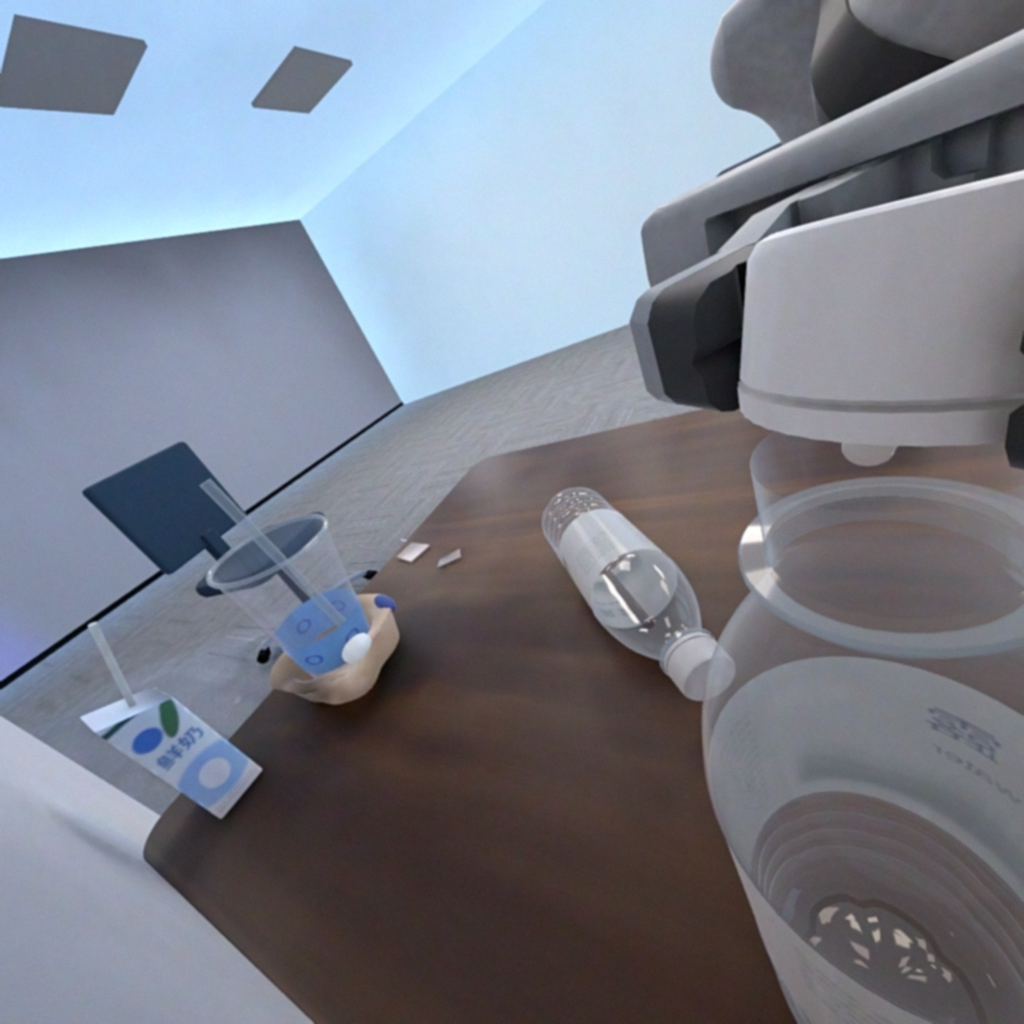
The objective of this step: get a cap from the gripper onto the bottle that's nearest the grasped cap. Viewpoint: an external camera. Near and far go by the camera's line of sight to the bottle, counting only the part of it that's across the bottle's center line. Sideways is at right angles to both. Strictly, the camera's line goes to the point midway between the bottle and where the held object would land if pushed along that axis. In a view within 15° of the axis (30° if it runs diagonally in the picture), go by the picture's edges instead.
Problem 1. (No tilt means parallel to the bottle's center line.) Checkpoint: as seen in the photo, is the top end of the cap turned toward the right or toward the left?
right

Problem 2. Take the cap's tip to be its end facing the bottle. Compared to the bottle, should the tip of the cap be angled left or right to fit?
Right.

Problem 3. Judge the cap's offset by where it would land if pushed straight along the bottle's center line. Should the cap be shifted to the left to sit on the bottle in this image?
Yes

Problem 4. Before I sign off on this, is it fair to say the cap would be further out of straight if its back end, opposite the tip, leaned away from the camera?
Yes

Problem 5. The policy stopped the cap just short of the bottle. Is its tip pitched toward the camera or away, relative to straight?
Its tip is pitched toward the camera.

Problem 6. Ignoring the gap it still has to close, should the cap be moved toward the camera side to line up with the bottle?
Yes

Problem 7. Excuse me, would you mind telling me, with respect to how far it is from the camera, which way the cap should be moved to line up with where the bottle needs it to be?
Nearer the camera
